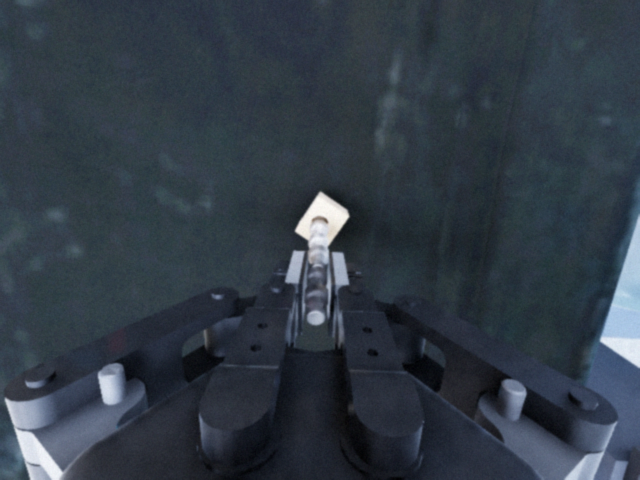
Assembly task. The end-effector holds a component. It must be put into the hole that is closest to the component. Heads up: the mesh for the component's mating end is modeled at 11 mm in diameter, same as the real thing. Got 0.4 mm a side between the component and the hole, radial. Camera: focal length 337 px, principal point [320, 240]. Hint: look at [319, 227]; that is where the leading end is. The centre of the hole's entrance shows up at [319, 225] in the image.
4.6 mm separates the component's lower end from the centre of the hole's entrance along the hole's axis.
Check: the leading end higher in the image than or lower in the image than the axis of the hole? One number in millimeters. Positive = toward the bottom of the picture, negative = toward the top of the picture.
+0.5
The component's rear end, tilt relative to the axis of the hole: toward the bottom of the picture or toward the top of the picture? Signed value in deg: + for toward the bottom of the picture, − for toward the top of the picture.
+15
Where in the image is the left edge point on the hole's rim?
[309, 225]
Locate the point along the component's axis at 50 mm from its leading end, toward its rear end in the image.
[317, 276]
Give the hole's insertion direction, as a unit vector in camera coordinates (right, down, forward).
[0.03, -0.23, 0.97]
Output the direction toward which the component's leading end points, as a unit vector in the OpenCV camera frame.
[0.02, -0.48, 0.88]
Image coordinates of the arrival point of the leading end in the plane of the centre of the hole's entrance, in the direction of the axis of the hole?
[319, 226]
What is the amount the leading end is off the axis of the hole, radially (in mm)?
0.5 mm
